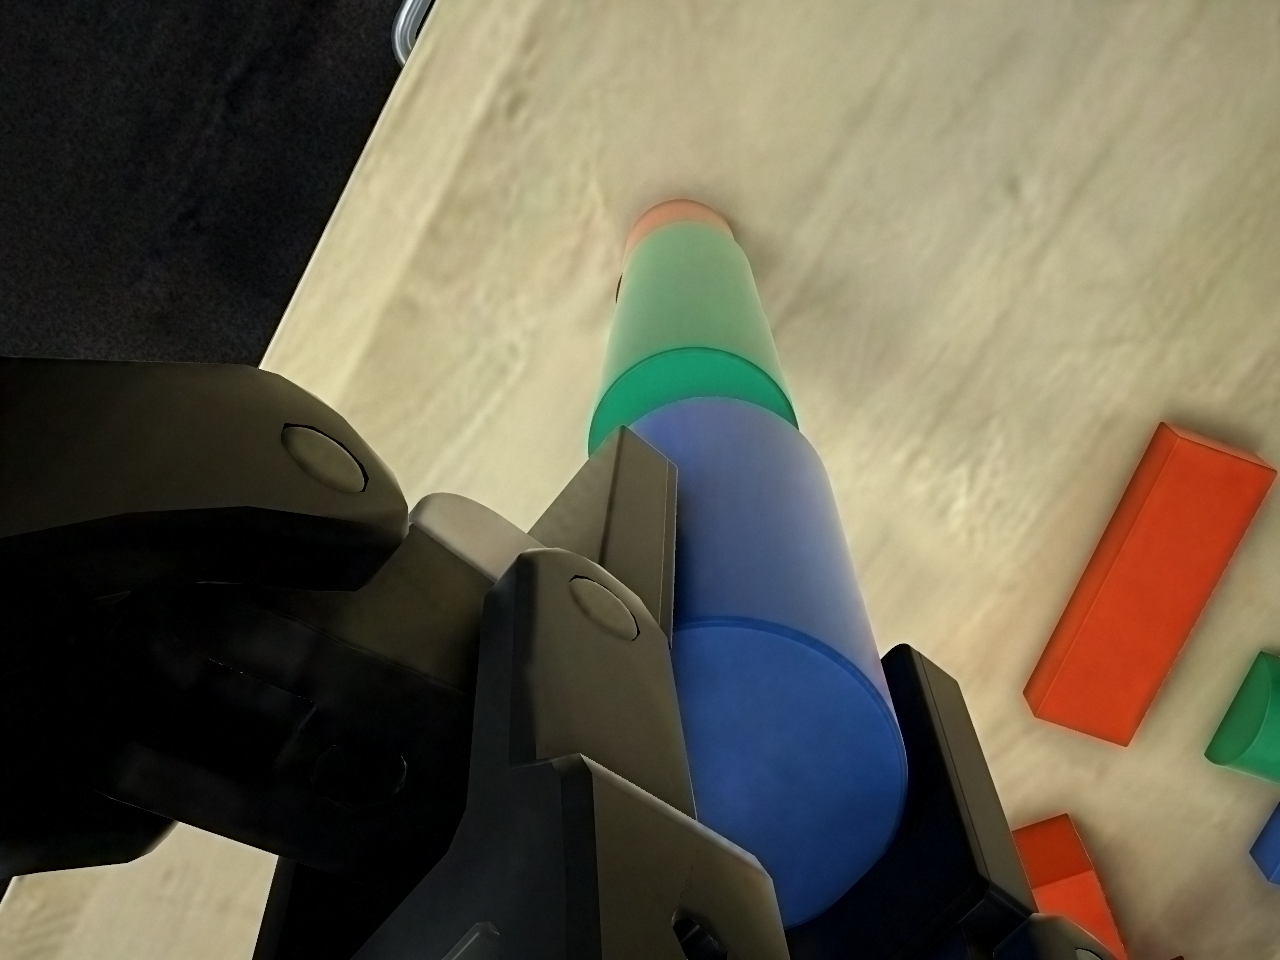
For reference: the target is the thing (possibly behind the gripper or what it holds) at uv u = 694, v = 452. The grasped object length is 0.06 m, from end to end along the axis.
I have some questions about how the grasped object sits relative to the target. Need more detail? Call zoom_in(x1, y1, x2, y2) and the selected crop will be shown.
zoom_in(280, 170, 1070, 960)
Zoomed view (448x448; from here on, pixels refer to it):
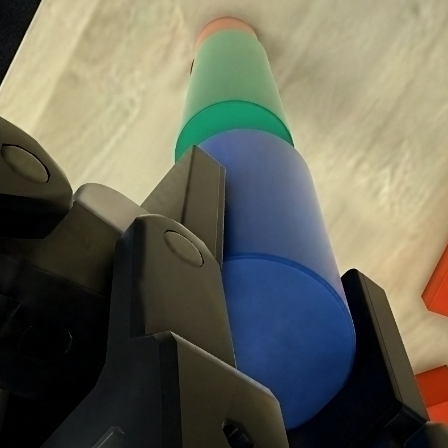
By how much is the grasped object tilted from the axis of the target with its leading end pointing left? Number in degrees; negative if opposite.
-0.6
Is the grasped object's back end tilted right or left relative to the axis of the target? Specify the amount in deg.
Left, 0.6°
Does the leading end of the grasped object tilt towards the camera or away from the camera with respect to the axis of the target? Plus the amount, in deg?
Away, 0.1°
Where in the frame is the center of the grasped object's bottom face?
(244, 194)
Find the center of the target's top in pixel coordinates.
(235, 160)
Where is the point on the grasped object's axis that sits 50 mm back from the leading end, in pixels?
(248, 315)
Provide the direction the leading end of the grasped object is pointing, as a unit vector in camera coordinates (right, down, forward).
[0.04, -0.34, 0.94]
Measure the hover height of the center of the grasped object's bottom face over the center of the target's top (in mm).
24 mm
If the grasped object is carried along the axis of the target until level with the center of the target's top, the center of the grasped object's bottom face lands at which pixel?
(242, 158)
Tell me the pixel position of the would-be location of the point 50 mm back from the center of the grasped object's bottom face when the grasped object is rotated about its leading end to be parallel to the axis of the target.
(251, 315)
